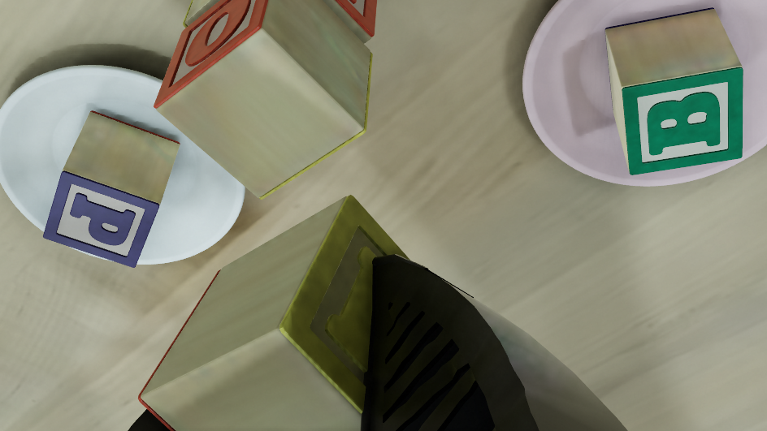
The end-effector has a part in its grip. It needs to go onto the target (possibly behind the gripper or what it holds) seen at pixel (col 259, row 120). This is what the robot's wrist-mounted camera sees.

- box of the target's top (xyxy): [151, 24, 368, 201]
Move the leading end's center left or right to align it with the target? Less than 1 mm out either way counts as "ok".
left
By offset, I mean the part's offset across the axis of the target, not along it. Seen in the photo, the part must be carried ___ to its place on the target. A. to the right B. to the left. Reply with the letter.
B
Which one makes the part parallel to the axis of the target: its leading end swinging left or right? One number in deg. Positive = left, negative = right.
14
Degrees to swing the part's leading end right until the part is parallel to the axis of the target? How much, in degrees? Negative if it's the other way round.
-14
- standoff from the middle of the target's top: 44 mm
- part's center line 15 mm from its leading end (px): [310, 364]
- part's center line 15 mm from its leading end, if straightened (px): [334, 372]
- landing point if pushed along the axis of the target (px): [357, 131]
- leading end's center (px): [341, 297]
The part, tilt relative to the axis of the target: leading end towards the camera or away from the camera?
away
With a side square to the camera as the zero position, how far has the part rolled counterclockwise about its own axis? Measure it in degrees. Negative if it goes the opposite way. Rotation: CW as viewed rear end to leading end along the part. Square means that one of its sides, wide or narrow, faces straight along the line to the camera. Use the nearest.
-30
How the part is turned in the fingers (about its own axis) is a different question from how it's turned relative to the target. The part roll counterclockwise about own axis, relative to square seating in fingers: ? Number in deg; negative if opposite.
2
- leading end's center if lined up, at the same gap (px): [221, 284]
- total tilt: 14°
